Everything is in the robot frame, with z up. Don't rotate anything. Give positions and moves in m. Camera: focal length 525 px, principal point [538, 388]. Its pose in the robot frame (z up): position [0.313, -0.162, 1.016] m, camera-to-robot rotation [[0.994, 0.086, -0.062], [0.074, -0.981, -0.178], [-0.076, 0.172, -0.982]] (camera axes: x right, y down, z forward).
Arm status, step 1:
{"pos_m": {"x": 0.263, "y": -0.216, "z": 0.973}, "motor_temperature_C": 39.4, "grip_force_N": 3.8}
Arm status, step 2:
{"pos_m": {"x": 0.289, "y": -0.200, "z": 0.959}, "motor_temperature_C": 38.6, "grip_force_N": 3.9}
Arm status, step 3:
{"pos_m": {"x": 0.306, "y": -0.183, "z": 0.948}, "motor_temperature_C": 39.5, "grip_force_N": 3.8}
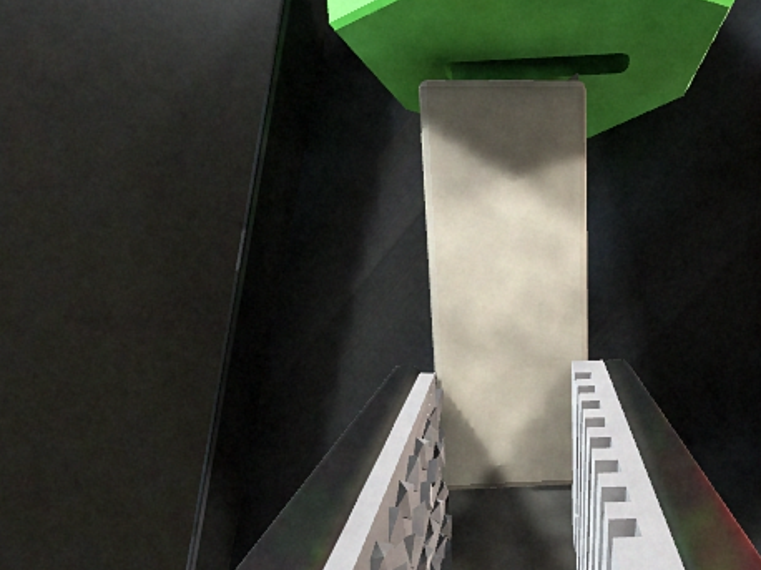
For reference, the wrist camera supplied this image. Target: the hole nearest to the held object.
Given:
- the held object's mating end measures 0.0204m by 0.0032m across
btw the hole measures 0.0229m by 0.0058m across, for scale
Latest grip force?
3.8 N

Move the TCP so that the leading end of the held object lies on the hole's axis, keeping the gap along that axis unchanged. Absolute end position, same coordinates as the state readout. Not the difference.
{"x": 0.309, "y": -0.183, "z": 0.944}
